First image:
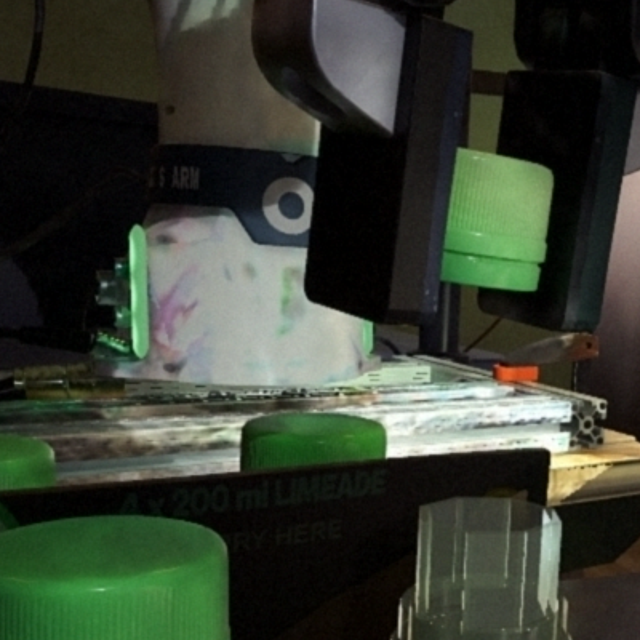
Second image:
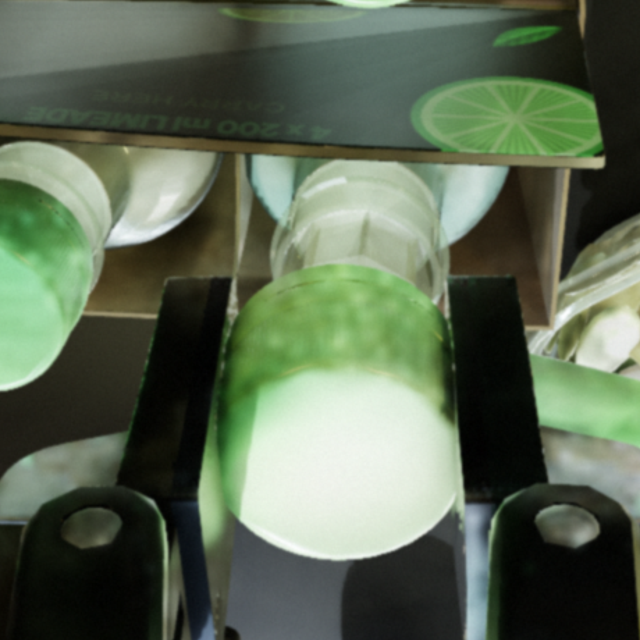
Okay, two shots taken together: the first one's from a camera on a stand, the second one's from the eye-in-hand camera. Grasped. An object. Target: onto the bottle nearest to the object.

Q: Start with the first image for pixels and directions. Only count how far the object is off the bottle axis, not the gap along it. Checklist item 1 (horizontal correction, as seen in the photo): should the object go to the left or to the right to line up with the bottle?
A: Right
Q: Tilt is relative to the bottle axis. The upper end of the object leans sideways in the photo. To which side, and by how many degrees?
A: Right, 5°
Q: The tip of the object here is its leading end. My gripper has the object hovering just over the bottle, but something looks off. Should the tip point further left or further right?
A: Further right.
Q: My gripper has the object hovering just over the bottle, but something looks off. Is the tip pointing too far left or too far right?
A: Too far left.
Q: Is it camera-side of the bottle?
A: No.
